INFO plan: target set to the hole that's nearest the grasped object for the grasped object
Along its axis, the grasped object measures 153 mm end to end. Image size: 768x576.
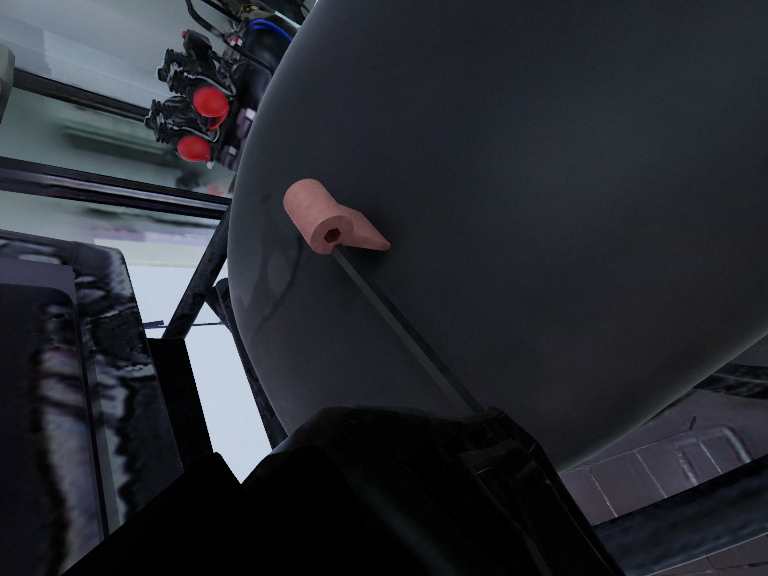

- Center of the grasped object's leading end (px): [337, 249]
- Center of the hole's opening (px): [332, 235]
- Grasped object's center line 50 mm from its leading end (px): [428, 359]
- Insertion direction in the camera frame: [-0.53, -0.67, 0.52]
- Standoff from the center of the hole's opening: 4.2 mm
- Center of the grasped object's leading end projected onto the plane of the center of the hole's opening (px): [332, 242]
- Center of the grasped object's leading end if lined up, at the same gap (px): [338, 243]
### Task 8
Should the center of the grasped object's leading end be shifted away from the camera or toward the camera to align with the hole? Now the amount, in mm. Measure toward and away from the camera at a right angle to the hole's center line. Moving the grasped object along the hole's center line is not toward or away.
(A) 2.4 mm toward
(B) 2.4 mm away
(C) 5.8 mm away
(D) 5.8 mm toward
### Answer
A
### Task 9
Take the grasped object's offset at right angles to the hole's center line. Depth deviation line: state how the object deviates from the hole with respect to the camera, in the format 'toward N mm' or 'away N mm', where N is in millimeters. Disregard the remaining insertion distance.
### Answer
away 2.4 mm
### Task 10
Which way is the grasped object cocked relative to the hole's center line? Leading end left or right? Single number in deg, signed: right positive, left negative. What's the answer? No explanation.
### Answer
-2.3
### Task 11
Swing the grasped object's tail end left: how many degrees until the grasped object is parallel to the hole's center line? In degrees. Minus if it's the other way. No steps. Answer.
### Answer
2.3
